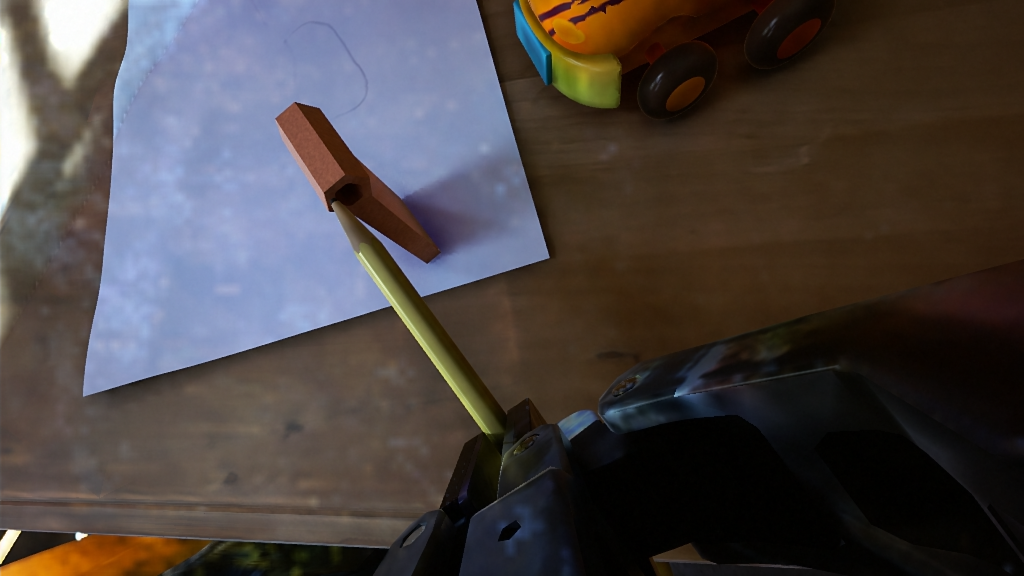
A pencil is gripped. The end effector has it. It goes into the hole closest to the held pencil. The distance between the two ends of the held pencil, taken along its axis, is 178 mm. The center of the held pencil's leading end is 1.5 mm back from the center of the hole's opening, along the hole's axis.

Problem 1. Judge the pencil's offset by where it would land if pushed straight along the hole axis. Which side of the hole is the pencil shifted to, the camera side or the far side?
The camera side, 4 mm.

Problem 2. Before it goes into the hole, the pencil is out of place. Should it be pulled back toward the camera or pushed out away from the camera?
Pushed out

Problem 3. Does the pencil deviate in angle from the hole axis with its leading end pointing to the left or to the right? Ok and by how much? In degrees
Left, 2.1°

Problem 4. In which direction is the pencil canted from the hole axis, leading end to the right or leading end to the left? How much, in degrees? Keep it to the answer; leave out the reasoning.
Left, 2.1°

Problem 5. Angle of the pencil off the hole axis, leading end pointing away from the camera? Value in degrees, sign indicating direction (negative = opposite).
-18.8

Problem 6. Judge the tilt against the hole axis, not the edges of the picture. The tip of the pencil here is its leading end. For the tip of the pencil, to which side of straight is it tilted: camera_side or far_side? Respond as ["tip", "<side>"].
["tip", "camera_side"]

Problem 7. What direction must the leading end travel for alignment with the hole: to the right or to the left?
Right

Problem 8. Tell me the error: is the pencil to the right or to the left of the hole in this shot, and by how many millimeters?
To the left, 4 millimeters
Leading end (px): (332, 198)
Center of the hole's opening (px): (349, 194)
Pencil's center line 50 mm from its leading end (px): (441, 348)
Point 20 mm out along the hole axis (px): (383, 244)
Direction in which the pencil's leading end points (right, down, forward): [-0.59, -0.80, 0.03]
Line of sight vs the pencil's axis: 65.6°
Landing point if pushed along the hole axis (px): (329, 194)
